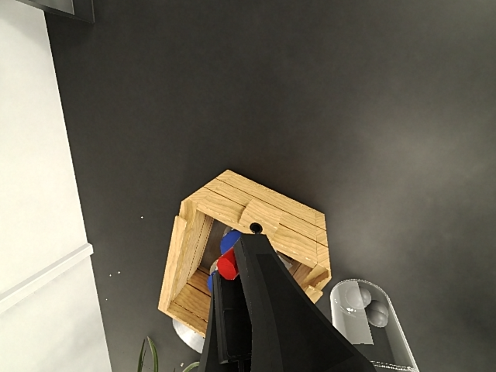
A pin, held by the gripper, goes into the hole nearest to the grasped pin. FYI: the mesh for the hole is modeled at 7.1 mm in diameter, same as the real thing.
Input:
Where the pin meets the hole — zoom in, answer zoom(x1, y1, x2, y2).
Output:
zoom(200, 180, 300, 280)
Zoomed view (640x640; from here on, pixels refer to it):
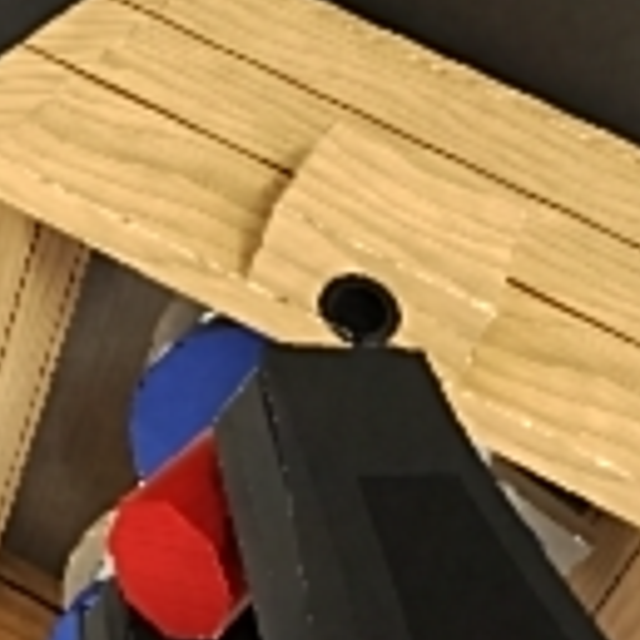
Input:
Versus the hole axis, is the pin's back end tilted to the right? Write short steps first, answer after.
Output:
Leading end at x=396, y=353
30 mm back along its center line: x=261, y=480
If it were straight, that would be at x=326, y=526
The difference has a component of 77.5 px to the left
At about 9.8 px/mm, that's 77.5 / 9.8 = 7.9 mm
Its back end leans asin(7.9 / 30) = 15° that way, so its leading end points to the right
Answer: No
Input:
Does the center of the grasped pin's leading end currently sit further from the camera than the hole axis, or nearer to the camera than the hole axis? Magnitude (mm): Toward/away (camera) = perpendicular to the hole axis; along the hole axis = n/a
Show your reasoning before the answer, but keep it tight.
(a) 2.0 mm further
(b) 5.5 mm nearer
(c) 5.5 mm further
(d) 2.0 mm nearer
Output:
Leading end at x=396, y=353, hole at x=359, y=310
Gap along the axis ≈ 1.9 mm
Pushed straight in, it lands at x=400, y=344
Its miss has a component of 12.7 px further from the camera
Scale that way ≈ 6.37 px/mm
Offset = 12.7 / 6.37 = 2.0 mm
Answer: a
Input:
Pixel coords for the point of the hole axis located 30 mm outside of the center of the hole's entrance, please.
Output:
x=281, y=472
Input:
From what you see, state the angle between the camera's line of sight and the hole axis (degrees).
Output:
38
